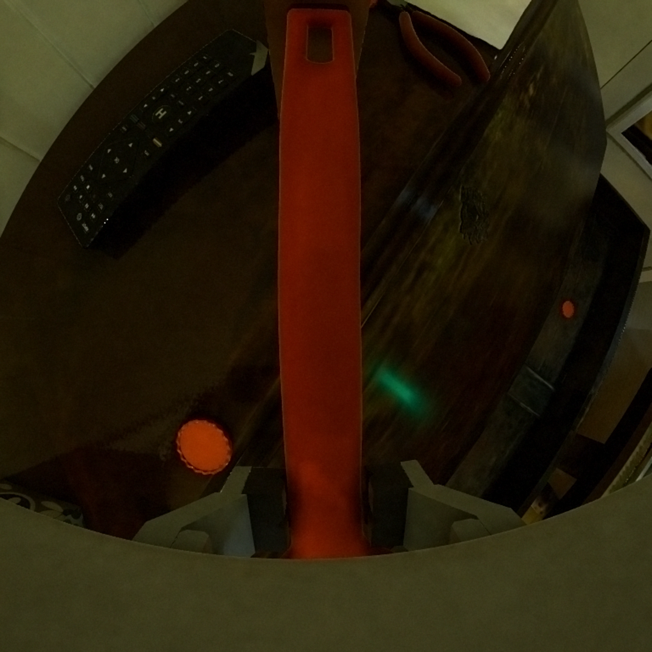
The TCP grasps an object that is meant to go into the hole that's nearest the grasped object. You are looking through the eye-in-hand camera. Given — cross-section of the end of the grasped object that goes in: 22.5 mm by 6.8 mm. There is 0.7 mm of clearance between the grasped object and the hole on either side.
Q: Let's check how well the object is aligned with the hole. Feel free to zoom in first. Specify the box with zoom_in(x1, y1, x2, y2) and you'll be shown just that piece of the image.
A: zoom_in(200, 0, 410, 210)
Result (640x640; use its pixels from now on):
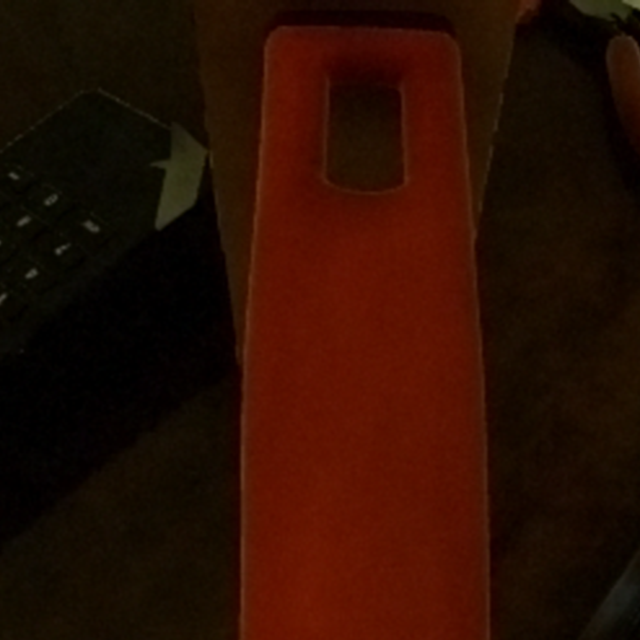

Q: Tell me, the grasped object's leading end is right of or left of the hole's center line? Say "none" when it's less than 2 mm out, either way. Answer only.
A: none

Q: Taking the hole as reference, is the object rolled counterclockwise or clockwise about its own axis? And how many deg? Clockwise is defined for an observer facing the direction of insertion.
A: Clockwise, 2°

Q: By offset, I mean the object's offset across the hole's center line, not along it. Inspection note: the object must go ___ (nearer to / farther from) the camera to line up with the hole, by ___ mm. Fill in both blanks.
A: Farther from, 4.4 mm

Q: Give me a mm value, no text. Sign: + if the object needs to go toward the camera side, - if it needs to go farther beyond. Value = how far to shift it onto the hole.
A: -4.4
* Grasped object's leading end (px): [362, 38]
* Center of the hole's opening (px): [360, 33]
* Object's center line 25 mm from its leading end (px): [364, 162]
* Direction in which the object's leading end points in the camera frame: [-0.02, -1.00, 0.01]
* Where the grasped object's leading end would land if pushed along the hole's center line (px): [361, 7]
